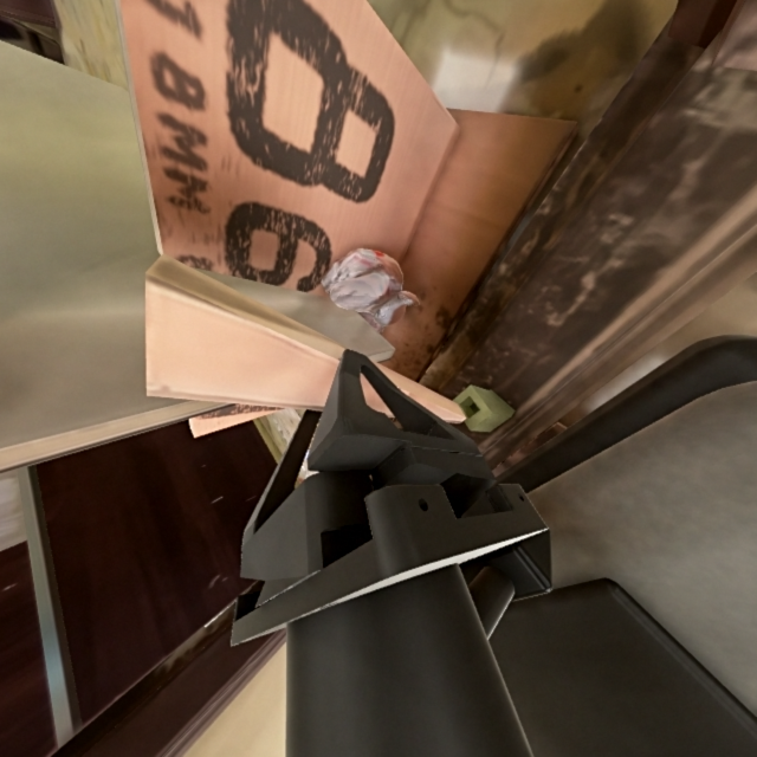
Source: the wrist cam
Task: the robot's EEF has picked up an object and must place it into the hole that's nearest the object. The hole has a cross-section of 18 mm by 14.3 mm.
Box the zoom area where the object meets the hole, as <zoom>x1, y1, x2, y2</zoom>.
<zoom>420, 370, 540, 490</zoom>
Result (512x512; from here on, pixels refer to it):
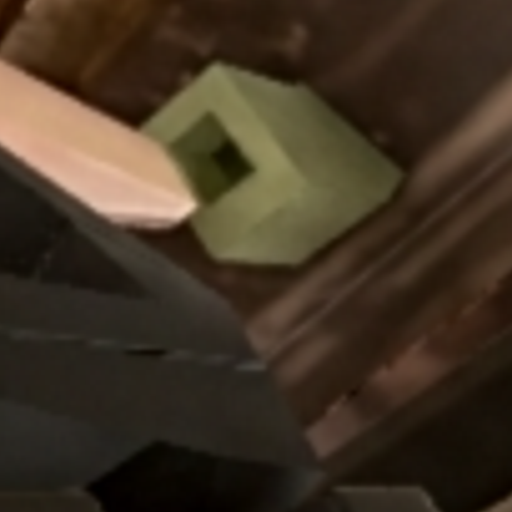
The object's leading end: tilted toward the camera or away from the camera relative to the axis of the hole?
Toward
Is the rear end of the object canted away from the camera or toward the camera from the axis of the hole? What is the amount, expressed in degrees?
Away, 3 degrees
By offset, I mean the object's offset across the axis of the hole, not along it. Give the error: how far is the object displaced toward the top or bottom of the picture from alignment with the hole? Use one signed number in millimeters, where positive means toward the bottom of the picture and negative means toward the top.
+8 mm
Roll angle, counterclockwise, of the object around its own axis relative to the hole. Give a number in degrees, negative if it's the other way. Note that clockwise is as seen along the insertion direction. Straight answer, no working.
0
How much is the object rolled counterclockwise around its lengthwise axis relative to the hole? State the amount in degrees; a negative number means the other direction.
0
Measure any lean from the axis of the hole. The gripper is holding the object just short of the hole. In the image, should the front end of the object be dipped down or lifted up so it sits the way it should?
up
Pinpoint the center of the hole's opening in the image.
[209, 157]
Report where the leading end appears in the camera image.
[164, 185]
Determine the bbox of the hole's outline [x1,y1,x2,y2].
[166, 108, 256, 207]
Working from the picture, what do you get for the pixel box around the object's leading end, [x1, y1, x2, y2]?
[132, 143, 198, 228]
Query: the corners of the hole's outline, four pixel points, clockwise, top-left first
[166, 146], [210, 108], [256, 170], [208, 207]
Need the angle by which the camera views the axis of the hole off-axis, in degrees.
29 degrees
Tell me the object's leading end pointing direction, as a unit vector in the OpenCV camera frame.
[0.78, 0.24, 0.58]
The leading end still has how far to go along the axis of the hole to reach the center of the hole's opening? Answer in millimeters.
17 mm
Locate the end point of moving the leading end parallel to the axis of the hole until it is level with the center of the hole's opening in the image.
[203, 191]
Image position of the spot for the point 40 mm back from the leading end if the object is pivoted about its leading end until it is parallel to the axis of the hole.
[55, 168]
